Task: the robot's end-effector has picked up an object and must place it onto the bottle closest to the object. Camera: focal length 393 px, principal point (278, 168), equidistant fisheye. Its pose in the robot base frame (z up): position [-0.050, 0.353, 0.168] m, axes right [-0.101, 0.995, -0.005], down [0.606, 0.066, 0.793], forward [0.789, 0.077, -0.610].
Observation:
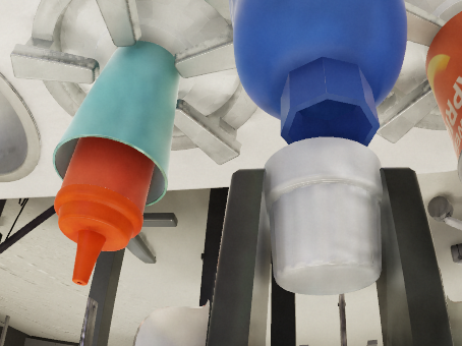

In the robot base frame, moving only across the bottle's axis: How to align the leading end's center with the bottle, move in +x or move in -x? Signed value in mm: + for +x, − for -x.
-9.0
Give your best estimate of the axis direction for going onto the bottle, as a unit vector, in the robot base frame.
[0.00, 0.00, -1.00]
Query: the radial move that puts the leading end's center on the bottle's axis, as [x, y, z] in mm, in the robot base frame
[-9.0, 0.2, 0.0]
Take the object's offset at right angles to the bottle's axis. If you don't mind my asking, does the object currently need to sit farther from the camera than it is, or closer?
closer
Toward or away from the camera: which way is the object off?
Away from the camera
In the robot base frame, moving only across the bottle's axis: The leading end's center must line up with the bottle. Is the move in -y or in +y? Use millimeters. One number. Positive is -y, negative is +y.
-0.2
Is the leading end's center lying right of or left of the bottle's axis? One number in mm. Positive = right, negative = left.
-2.5
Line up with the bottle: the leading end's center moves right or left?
Right
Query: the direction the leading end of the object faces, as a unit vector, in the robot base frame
[-0.04, 0.01, -1.00]
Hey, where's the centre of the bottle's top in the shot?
(330, 131)
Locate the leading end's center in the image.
(322, 173)
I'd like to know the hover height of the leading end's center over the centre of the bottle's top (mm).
3.6 mm
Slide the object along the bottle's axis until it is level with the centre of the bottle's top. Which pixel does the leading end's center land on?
(321, 159)
